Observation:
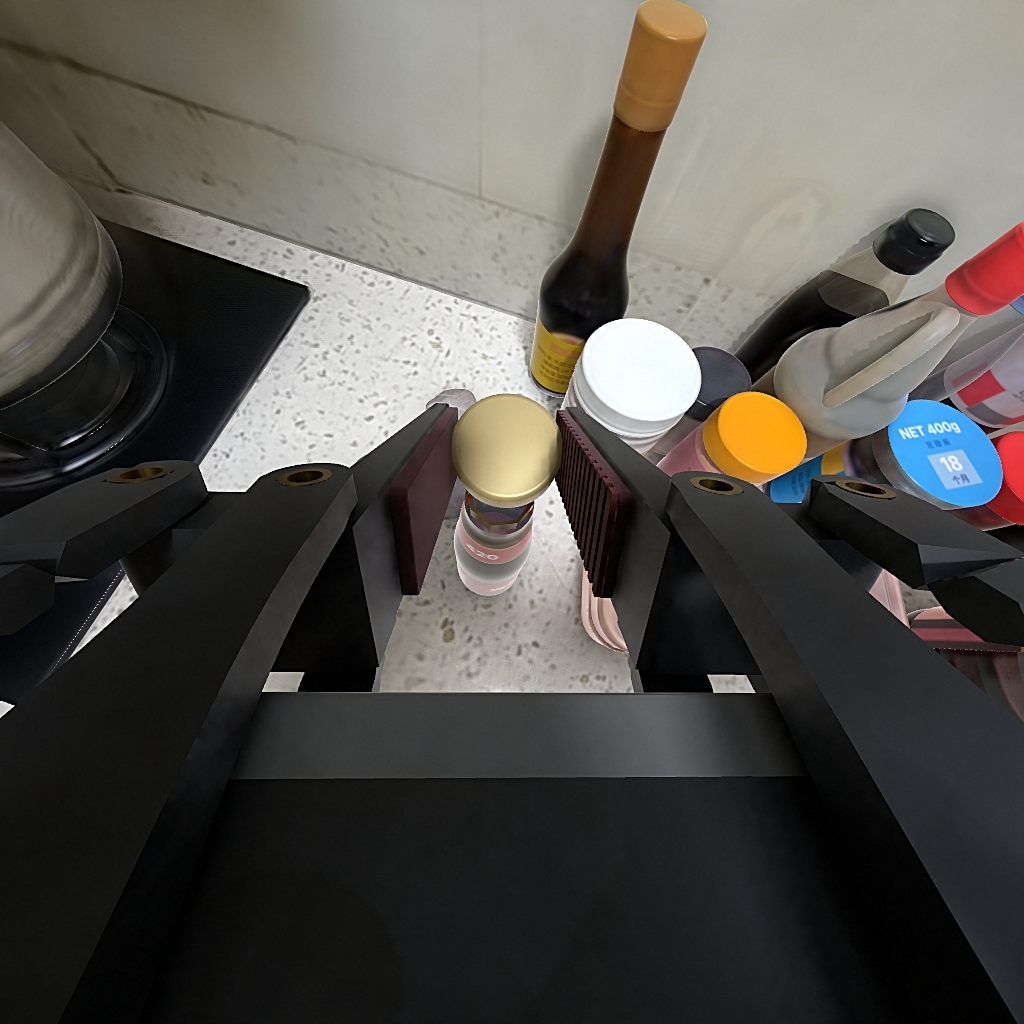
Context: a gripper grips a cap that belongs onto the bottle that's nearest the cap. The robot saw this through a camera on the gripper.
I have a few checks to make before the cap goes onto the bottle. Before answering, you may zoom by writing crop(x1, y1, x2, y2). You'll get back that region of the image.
crop(410, 370, 620, 580)
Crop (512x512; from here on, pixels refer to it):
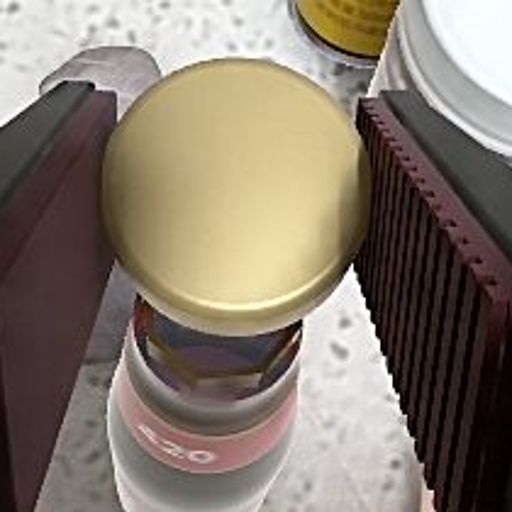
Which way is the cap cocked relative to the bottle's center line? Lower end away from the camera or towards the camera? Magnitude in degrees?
away, 9°
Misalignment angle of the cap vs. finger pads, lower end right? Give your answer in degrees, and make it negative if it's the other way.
0
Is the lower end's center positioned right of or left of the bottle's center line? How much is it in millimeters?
left, 0.3 mm
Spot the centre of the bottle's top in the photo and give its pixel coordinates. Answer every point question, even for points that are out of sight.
[221, 302]
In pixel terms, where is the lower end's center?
[235, 212]
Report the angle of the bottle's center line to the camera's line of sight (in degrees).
21°
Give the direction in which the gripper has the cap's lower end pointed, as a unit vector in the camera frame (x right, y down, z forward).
[-0.03, 0.15, 0.99]
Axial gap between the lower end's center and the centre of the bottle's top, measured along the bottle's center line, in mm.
33.7 mm
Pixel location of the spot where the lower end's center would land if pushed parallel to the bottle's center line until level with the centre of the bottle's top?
[220, 301]
